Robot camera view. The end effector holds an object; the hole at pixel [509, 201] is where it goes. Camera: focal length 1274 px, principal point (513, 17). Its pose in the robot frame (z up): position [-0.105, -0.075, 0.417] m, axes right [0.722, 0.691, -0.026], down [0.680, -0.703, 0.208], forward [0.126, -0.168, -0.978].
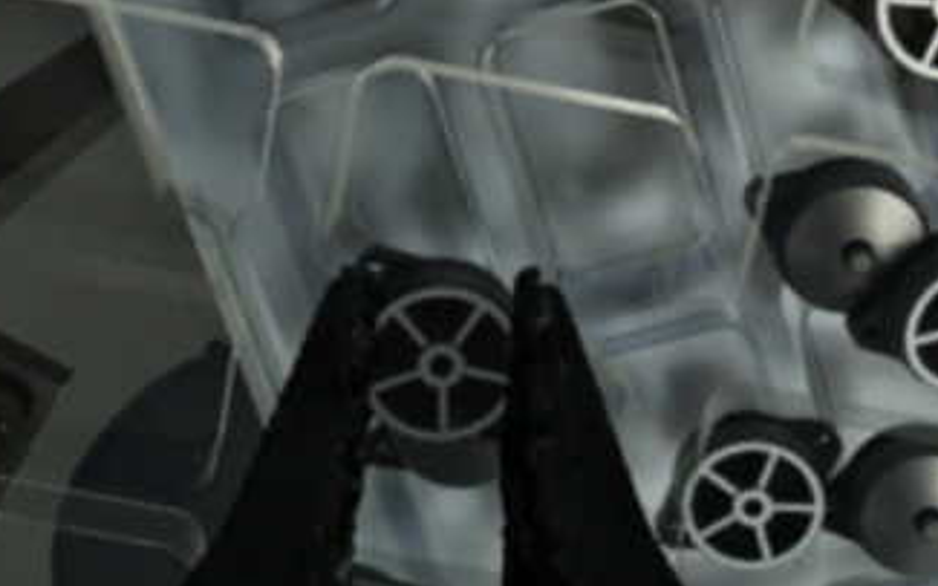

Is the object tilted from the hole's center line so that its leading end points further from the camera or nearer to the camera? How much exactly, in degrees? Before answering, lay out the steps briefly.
Leading end at (439, 339)
10 mm back along its center line: (442, 380)
If it were straight, that would be at (431, 383)
The difference has a component of 3.7 px nearer to the camera
At about 8.87 px/mm, that's 3.7 / 8.87 = 0.4 mm
Its tail end leans asin(0.4 / 10) = 2° that way, so its leading end points further from the camera
So: 2° further
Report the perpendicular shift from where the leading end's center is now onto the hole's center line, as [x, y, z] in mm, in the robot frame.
[-3.5, 14.6, 0.0]
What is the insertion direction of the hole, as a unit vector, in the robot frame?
[0.00, 0.00, -1.00]
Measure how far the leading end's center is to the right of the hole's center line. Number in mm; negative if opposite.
-5.7
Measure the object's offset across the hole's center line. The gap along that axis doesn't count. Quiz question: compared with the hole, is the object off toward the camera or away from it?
Away from it
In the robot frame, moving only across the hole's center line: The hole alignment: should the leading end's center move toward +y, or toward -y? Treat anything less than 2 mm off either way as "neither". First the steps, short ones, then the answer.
Move to the right ≈ 5.7 mm, along [0.81, 0.59, 0.00]
Move further from the camera ≈ -13.9 mm, along [0.59, -0.81, 0.00]
y: 5.7 × 0.59 + -13.9 × -0.81 = 14.6 mm
So: +y
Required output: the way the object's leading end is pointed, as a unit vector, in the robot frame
[-0.06, -0.09, -0.99]
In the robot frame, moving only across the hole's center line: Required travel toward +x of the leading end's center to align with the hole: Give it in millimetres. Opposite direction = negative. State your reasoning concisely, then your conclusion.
Move to the right ≈ 5.7 mm, along [0.81, 0.59, 0.00]
Move further from the camera ≈ -13.9 mm, along [0.59, -0.81, 0.00]
x: 5.7 × 0.81 + -13.9 × 0.59 = -3.6 mm
So: -3.6
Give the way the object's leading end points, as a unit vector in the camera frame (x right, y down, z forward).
[-0.08, -0.18, 0.98]
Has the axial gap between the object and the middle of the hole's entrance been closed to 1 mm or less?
No
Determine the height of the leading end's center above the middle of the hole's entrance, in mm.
8.7
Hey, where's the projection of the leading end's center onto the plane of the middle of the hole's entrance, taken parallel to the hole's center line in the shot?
(445, 305)
